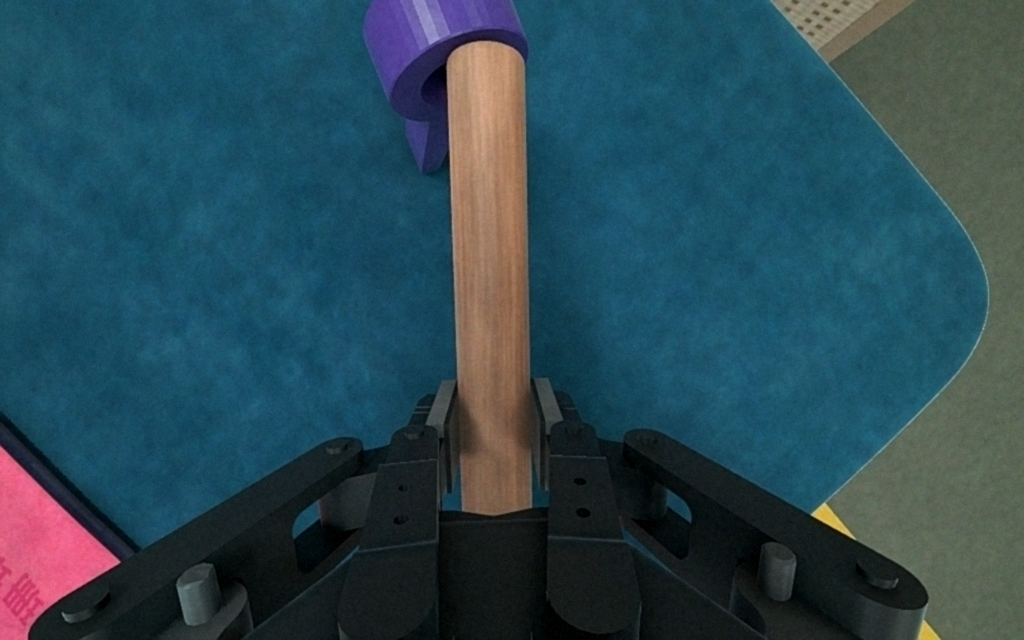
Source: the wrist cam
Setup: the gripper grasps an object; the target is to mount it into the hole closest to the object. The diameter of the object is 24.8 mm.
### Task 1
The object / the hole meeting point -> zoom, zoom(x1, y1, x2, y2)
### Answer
zoom(360, 0, 780, 420)
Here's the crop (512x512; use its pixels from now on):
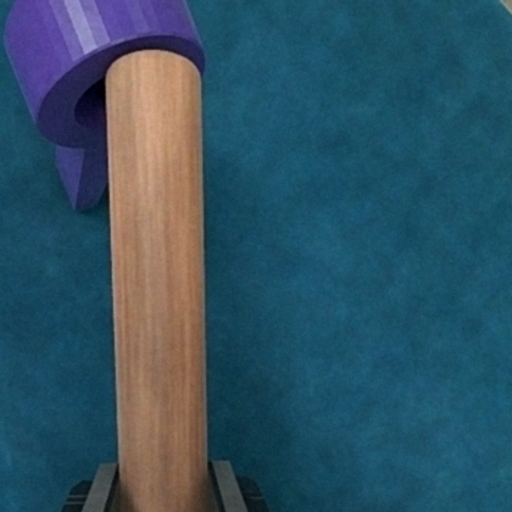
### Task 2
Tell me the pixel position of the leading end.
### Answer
(153, 71)
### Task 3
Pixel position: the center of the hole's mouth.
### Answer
(122, 99)
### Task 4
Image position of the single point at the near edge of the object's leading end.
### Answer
(145, 46)
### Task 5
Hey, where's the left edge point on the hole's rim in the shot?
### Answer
(76, 121)
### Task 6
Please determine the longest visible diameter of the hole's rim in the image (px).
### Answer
104 px
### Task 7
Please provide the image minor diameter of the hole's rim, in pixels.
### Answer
52 px
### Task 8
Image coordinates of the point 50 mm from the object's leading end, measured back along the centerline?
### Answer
(158, 266)
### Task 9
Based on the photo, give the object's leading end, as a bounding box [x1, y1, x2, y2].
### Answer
[107, 45, 199, 92]
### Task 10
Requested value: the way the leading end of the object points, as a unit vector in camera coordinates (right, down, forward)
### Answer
[-0.02, -0.99, -0.10]
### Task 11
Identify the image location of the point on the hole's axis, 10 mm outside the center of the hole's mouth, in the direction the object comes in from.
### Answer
(135, 132)
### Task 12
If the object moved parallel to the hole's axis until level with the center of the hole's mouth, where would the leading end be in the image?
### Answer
(146, 53)
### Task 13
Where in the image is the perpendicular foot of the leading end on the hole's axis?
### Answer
(128, 115)
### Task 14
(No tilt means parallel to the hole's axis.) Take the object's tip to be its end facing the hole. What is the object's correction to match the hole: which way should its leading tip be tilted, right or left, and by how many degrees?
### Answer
Left, 20 degrees
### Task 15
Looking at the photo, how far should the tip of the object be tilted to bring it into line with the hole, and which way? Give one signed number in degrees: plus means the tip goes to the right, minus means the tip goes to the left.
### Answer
-20°
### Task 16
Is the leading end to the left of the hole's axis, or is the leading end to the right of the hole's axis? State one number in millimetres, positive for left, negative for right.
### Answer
-11
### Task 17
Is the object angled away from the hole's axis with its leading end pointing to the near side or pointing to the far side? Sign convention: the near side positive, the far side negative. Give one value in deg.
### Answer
0
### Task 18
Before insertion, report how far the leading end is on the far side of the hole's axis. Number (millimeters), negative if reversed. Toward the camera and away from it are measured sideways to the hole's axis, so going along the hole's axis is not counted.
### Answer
-16
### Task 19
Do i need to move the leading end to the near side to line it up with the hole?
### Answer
No
